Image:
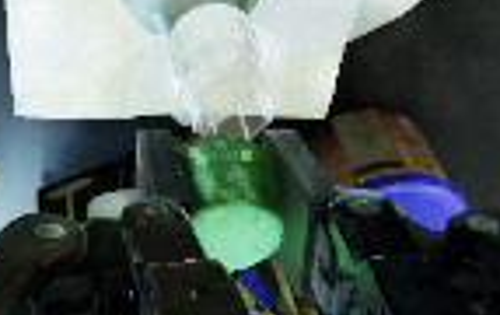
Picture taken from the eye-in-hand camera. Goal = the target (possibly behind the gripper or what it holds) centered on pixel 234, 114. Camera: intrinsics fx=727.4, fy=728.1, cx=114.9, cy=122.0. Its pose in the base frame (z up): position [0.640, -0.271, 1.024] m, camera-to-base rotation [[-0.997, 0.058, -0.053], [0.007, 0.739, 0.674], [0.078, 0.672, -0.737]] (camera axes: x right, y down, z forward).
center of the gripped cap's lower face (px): [214, 172]
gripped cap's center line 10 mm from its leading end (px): [221, 204]
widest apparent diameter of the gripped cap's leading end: 109 px
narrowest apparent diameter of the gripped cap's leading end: 74 px
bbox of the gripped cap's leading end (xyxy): [160, 132, 268, 208]
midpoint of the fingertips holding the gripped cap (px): [213, 166]
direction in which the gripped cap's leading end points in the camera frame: [-0.06, -0.66, 0.75]
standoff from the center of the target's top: 15.1 mm
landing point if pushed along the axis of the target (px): [203, 128]
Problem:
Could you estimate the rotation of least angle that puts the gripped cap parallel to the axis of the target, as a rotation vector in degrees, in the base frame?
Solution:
[-1, -1, 0]
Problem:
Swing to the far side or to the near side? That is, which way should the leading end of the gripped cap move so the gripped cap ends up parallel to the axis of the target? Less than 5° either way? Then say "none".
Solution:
none
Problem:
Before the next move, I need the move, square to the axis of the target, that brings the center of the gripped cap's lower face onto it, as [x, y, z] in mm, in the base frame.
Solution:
[-7.3, -4.3, 0.0]
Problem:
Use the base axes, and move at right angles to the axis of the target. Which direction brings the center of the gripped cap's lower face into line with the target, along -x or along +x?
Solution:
-x
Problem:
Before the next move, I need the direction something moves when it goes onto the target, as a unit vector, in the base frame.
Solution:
[0.00, 0.00, -1.00]
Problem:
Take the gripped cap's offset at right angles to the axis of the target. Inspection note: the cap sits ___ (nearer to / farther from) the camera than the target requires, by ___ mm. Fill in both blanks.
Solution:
Farther from, 2.0 mm
